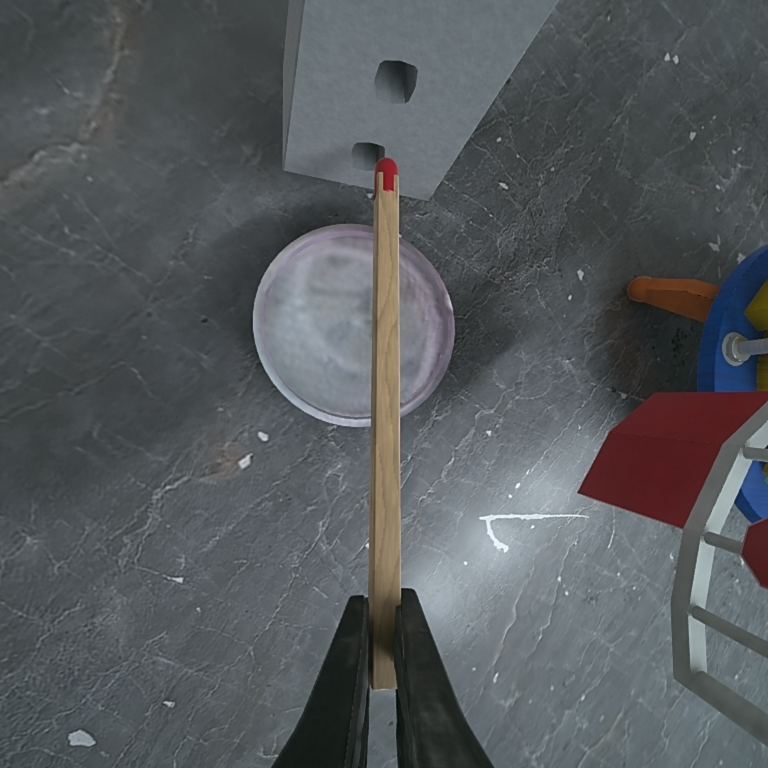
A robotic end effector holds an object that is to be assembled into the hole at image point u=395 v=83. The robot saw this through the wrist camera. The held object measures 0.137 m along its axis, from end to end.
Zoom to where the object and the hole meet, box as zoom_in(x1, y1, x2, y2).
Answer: zoom_in(210, 10, 470, 270)
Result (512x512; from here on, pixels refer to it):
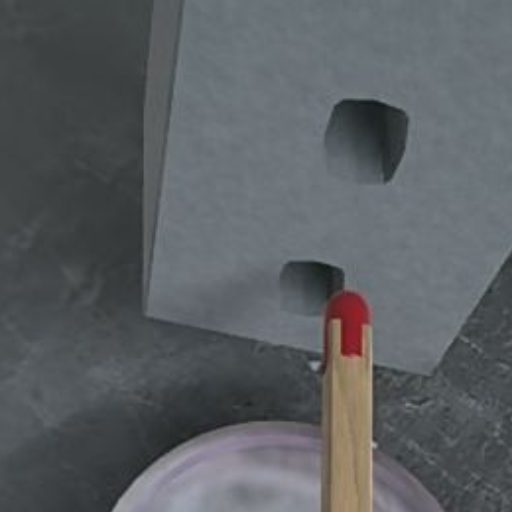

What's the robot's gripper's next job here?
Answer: Tilt the object's rear end 3.5° to the right, pivoting on its leading end. Shift the object 4.5 mm to the right and 9.2 mm nearer to the camera. Then slide it straight in.
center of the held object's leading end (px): [347, 298]
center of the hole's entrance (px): [364, 144]
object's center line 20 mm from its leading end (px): [346, 407]
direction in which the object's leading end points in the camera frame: [0.01, -0.97, 0.26]
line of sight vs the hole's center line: 38.2°
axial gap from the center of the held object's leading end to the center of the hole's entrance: 18.1 mm
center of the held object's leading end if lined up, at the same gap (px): [372, 243]
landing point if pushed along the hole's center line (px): [340, 204]
